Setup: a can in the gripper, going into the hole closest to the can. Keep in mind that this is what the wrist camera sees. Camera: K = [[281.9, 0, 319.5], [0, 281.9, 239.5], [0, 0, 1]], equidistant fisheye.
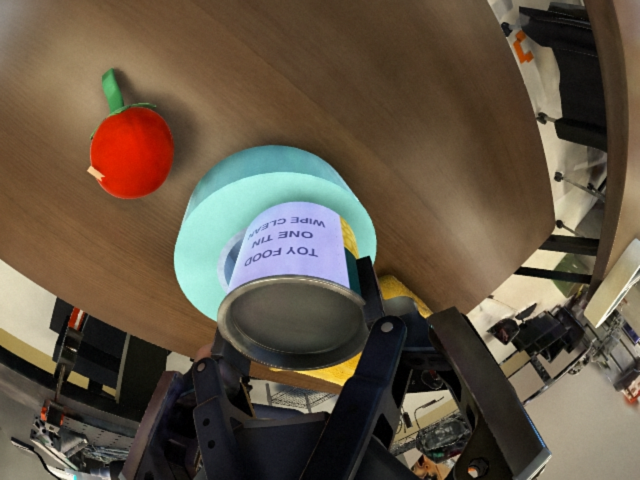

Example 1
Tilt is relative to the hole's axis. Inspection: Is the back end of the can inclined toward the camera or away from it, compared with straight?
The back end is inclined 2° toward the camera.

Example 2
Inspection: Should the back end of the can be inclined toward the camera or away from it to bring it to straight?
The back end should be inclined 2° away from the camera.

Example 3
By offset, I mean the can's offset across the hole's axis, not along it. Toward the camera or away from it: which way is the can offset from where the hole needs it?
Toward

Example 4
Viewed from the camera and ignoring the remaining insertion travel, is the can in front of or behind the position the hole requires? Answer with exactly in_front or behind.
in_front

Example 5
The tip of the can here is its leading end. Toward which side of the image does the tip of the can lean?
Right

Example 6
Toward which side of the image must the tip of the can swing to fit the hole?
Left

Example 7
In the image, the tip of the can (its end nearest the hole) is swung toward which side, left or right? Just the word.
right

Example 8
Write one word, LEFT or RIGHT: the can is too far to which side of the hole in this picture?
RIGHT
